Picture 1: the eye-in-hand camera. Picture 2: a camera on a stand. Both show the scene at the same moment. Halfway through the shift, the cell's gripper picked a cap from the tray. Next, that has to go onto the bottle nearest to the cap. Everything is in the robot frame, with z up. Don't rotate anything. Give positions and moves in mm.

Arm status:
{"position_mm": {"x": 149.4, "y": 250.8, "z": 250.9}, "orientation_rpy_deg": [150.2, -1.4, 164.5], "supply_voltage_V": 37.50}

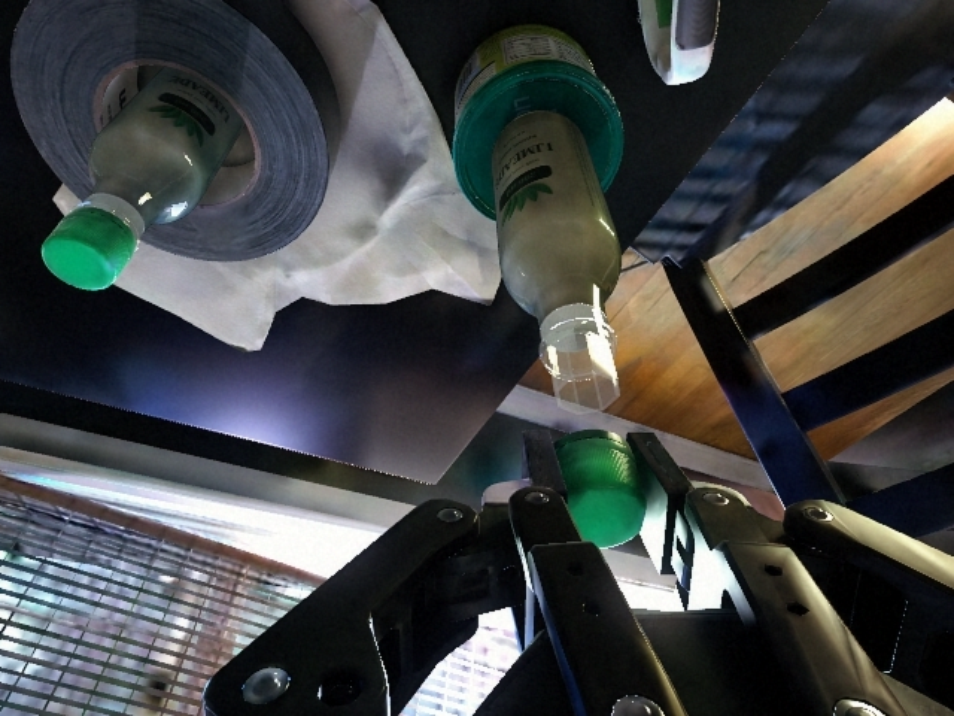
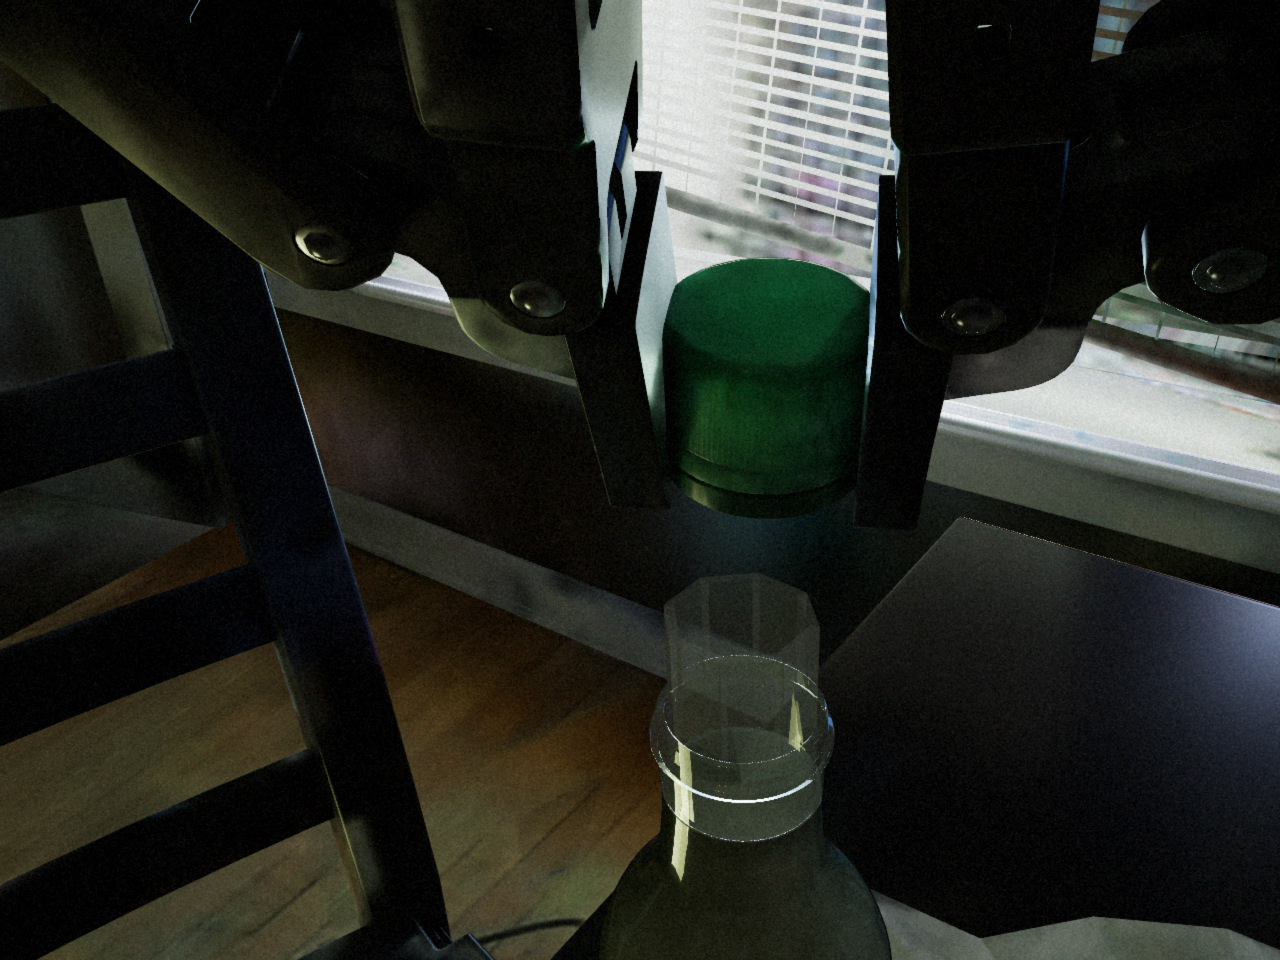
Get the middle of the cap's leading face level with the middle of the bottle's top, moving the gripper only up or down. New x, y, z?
{"x": 149.4, "y": 250.8, "z": 228.0}

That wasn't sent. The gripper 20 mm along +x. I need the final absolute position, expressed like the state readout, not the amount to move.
{"x": 169.4, "y": 250.8, "z": 250.9}
